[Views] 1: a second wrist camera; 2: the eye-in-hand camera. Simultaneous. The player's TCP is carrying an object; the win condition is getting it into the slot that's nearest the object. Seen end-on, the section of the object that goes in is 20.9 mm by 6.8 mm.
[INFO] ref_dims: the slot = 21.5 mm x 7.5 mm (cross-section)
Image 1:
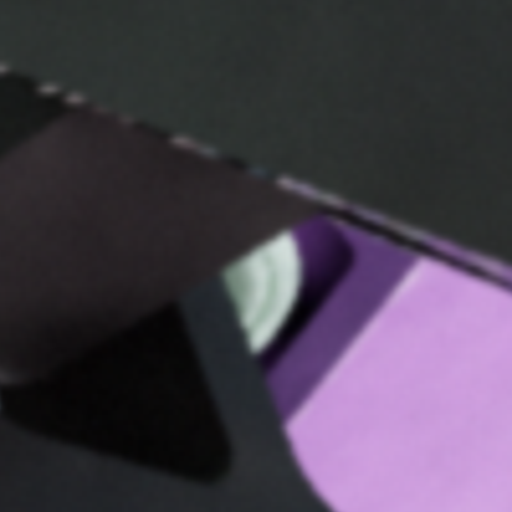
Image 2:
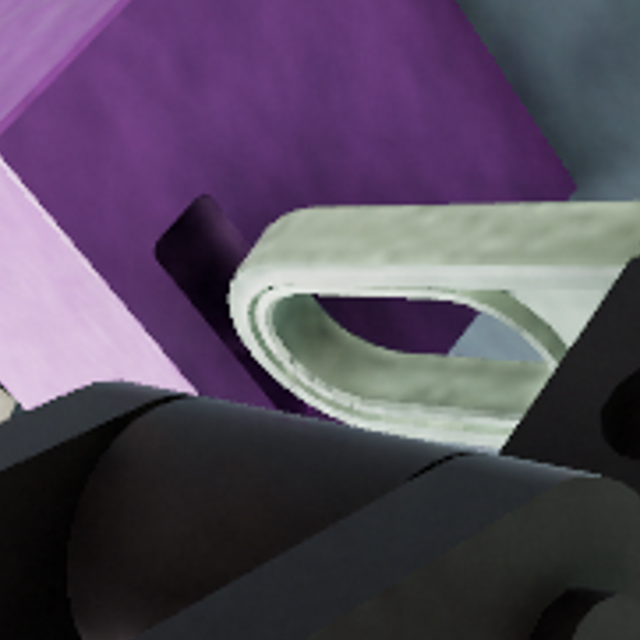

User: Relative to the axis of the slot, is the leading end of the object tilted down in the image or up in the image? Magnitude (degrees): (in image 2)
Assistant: Down, 1°
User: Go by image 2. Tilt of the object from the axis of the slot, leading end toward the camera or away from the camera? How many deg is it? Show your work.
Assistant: Leading end at (261, 318)
20 mm back along its center line: (457, 329)
If it were straight, that would be at (418, 330)
The difference has a component of 42.4 px away from the camera
At about 10.19 px/mm, that's 42.4 / 10.19 = 4.2 mm
Its rear end leans asin(4.2 / 20) = 12° that way, so its leading end points toward the camera
So: Toward, 12°
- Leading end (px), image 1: (257, 316)
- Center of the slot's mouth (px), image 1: (265, 320)
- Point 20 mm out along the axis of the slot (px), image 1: (73, 289)
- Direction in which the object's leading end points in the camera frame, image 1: [0.74, 0.39, 0.56]
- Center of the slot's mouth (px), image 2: (251, 312)
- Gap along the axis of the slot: 1.4 mm
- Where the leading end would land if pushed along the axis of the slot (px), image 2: (252, 318)
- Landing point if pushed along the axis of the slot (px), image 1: (269, 318)
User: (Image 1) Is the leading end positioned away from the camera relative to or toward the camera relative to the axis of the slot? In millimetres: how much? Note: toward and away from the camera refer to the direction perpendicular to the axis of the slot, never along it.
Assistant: Toward, 0.5 mm
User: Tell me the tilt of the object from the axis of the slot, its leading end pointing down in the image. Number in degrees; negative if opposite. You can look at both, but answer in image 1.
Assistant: 12
